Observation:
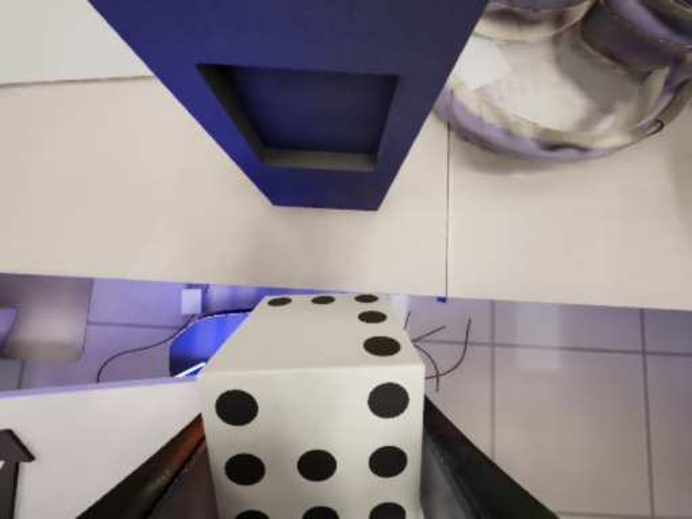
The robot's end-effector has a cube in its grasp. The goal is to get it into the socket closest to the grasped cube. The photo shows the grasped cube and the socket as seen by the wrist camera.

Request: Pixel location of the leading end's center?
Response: (320, 318)

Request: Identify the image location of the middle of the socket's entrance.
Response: (313, 134)

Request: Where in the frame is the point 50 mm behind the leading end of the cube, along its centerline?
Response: (326, 433)

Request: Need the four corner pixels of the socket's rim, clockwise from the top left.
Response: (192, 62), (407, 75), (376, 172), (263, 165)

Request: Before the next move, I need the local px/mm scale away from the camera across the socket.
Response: 1.4

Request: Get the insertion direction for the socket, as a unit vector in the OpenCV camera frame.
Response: [0.05, -1.00, 0.09]

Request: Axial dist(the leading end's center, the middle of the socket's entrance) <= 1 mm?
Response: No

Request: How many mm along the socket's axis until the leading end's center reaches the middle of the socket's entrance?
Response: 76 mm

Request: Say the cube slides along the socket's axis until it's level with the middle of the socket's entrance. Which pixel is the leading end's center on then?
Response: (331, 122)

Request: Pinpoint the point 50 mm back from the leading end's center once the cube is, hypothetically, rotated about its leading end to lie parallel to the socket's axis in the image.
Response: (311, 464)

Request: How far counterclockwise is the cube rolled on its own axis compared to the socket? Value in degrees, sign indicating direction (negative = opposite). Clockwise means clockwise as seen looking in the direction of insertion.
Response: -1

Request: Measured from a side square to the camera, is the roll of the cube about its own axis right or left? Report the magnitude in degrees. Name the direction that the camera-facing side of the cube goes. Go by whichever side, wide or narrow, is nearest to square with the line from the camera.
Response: Left, 6°

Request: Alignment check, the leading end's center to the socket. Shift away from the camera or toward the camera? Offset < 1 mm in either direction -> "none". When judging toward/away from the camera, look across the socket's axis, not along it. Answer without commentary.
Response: Away

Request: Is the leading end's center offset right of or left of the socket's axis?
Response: Right

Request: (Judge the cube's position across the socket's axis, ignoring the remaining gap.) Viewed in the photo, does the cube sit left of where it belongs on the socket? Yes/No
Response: No

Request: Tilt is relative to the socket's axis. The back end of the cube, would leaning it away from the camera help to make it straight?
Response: No

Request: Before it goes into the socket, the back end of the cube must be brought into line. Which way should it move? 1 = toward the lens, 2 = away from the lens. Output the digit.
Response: 1
